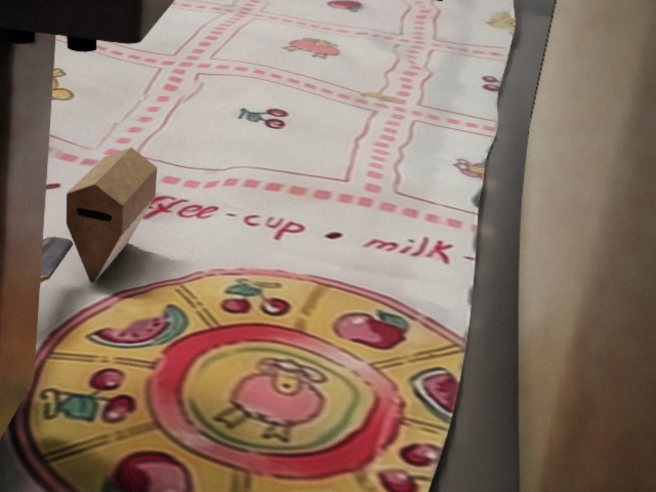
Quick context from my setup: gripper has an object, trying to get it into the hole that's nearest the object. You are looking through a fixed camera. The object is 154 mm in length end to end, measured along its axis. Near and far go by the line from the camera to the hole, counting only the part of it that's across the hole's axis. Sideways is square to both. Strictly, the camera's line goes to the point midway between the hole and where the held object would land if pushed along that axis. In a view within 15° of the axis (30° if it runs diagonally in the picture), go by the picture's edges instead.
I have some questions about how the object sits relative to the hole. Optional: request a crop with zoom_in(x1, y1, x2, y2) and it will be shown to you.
zoom_in(0, 150, 170, 320)
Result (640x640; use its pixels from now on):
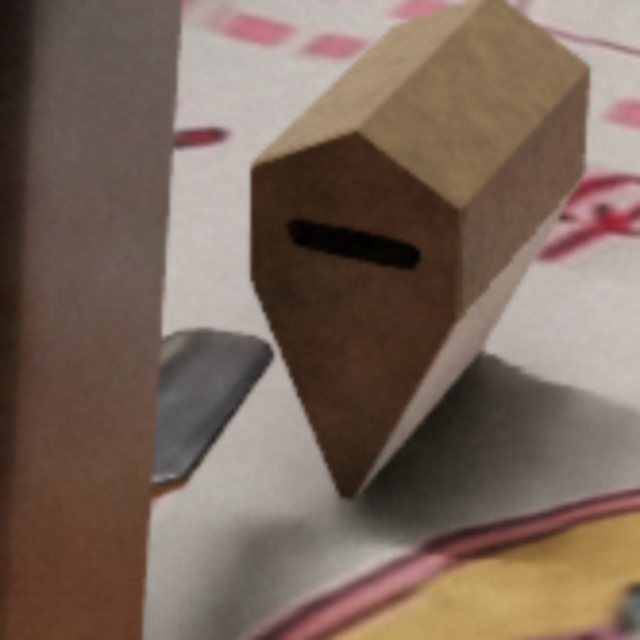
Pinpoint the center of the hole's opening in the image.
(353, 244)
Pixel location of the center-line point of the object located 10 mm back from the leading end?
(180, 397)
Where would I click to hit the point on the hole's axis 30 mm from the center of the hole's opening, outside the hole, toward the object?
(136, 474)
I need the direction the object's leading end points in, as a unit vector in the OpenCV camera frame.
[0.06, -0.39, 0.92]
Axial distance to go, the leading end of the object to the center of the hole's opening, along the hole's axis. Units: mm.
0.9 mm
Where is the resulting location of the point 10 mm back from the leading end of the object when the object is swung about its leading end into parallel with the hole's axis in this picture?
(158, 406)
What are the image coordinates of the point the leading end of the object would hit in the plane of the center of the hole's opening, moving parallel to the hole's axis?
(234, 326)
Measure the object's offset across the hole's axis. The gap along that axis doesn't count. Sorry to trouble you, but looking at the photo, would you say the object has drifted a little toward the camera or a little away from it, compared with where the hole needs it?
away
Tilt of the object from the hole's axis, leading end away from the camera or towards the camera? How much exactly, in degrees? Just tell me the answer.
8° away
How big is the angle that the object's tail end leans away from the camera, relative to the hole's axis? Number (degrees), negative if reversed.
-8
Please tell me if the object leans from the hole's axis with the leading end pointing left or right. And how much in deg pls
3° left
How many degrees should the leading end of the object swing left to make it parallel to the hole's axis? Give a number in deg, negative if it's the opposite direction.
-3
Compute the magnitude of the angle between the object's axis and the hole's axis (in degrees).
9
